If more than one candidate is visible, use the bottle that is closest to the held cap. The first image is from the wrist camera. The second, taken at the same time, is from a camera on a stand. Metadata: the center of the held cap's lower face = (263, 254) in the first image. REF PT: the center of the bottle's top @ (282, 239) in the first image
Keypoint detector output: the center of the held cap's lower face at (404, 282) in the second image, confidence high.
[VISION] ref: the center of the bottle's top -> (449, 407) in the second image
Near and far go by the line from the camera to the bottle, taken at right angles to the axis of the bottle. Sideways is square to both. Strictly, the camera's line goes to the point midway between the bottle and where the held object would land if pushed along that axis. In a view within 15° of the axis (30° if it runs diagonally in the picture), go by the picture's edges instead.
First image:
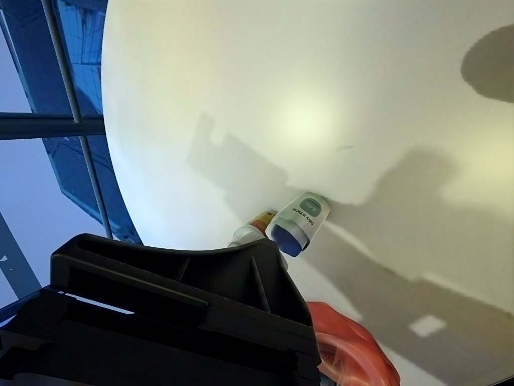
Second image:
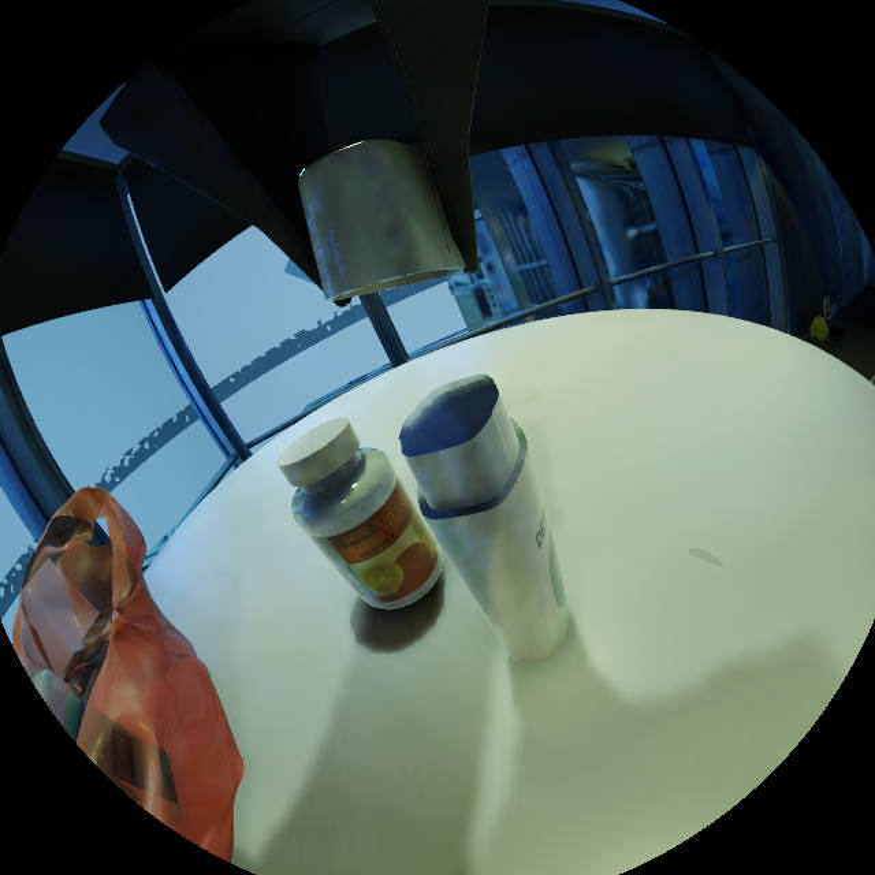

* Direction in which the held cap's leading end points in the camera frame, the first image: [0.52, -0.13, 0.85]

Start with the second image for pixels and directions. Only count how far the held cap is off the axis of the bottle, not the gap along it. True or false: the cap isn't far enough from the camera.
False

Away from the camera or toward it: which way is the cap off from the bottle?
away
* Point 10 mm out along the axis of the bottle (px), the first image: (277, 245)
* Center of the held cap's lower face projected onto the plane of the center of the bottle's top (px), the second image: (455, 401)
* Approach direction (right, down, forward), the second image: [0.38, 0.83, 0.42]
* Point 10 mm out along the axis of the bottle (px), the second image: (434, 371)
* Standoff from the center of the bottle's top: 32 mm
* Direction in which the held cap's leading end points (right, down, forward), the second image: [0.22, 0.88, 0.42]

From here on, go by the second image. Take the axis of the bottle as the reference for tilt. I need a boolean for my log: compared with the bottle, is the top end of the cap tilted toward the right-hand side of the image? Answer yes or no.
yes

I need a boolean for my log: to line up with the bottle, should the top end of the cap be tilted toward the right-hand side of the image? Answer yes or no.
no
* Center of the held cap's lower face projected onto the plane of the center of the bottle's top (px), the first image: (280, 237)

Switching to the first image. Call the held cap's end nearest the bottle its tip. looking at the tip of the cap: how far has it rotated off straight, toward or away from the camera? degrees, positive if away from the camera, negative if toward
+9°

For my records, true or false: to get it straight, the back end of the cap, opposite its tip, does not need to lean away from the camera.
False

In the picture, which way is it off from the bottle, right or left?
left

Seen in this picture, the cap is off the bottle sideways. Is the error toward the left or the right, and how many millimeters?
Toward the left, 3 mm
